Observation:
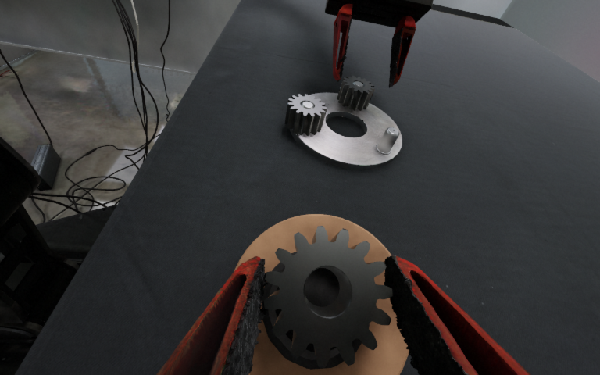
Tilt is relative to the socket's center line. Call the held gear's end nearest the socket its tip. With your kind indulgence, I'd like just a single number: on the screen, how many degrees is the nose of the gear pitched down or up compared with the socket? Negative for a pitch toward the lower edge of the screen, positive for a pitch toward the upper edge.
+4.0°
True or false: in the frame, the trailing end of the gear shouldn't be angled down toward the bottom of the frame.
True
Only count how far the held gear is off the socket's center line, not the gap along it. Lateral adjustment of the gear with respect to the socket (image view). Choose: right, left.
Left
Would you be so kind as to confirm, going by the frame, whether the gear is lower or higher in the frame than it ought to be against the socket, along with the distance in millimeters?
Higher, 6.8 mm
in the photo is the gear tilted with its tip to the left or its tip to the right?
left
